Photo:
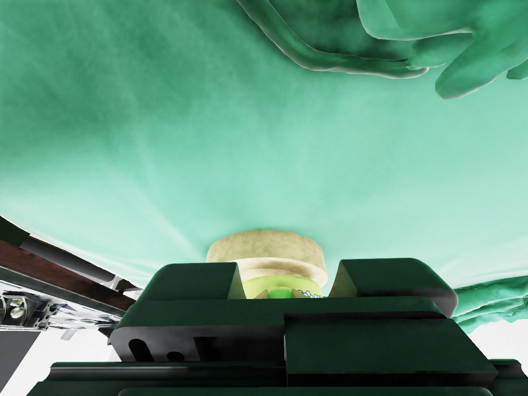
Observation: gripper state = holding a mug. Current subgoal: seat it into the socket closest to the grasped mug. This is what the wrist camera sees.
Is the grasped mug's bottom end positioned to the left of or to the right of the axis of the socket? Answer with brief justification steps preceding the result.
Leading end at (278, 289), socket at (265, 283)
Gap along the axis ≈ 12.1 mm
Pushed straight in, it lands at (277, 276)
Its miss has a component of 12.5 px right
Scale that way ≈ 0.91 px/mm
Offset = 12.5 / 0.91 = 13.7 mm
=> Right
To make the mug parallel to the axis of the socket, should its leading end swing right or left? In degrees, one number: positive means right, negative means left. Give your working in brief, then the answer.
Leading end at (278, 289)
10 mm back along its center line: (278, 299)
If it were straight, that would be at (278, 299)
The difference has a component of 0.1 px right
At about 1.02 px/mm, that's 0.1 / 1.02 = 0.1 mm
Its tail end leans asin(0.1 / 10) = 1° that way, so its leading end points left
=> 1
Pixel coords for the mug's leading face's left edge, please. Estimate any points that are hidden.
(237, 289)
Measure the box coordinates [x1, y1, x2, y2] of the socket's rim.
[225, 268, 305, 294]
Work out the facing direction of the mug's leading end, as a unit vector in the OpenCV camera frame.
[0.00, -0.75, 0.66]
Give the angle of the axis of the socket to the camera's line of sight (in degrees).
73°
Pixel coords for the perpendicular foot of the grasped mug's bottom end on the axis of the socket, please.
(265, 295)
